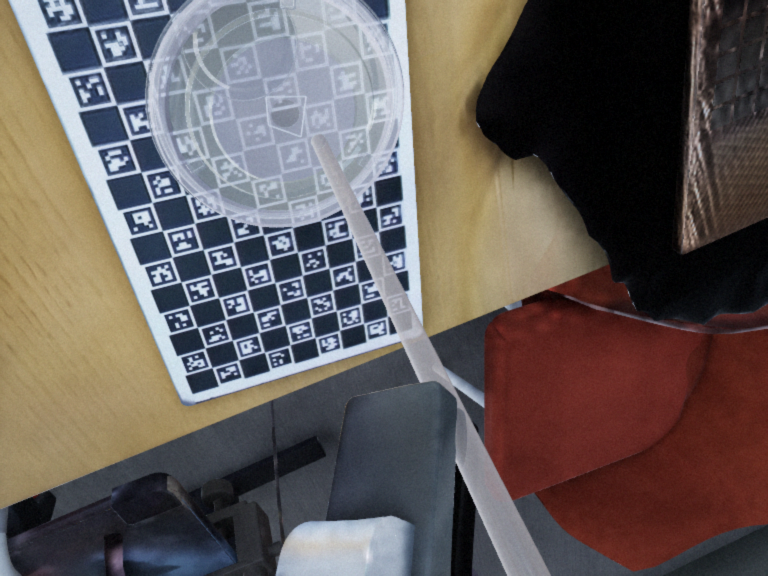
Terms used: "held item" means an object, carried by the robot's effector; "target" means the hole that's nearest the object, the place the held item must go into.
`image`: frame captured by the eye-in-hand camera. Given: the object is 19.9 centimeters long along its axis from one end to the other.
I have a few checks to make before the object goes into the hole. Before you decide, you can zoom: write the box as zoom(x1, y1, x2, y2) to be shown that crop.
zoom(240, 70, 380, 210)
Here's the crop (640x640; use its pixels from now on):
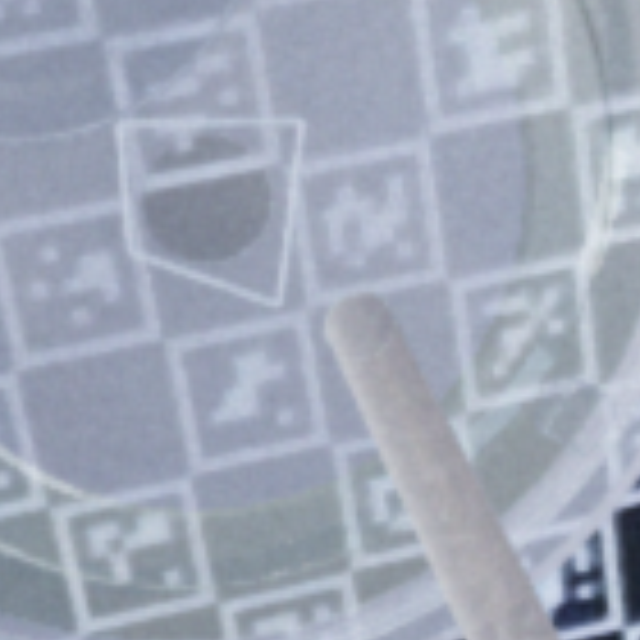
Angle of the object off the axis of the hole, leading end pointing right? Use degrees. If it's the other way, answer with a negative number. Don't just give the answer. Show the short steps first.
Leading end at [360, 325]
30 mm back along its center line: [431, 471]
If it were straight, that would be at [451, 465]
The difference has a component of 20.1 px left
At about 13.04 px/mm, that's 20.1 / 13.04 = 1.5 mm
Its rear end leans asin(1.5 / 30) = 3° that way, so its leading end points right
Answer: 3
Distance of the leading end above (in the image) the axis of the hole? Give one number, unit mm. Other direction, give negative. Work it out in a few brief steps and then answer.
Leading end at [360, 325], hole at [227, 204]
Gap along the axis ≈ 14.6 mm
Pushed straight in, it lands at [322, 267]
Its miss has a component of 73.4 px down in the image
Scale that way ≈ 11.32 px/mm
Offset = 73.4 / 11.32 = 6.5 mm
Answer: -6.5
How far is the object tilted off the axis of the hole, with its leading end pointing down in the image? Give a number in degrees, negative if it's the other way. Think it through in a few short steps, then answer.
Leading end at [360, 325]
30 mm back along its center line: [431, 471]
If it were straight, that would be at [451, 465]
The difference has a component of 4.0 px down in the image
At about 12.43 px/mm, that's 4.0 / 12.43 = 0.3 mm
Its rear end leans asin(0.3 / 30) = 1° that way, so its leading end points up in the image
Answer: -1
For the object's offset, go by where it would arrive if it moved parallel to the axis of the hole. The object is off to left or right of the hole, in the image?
Right
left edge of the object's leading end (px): [324, 329]
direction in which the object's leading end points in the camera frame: [-0.26, -0.56, 0.78]
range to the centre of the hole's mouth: 24.2 cm
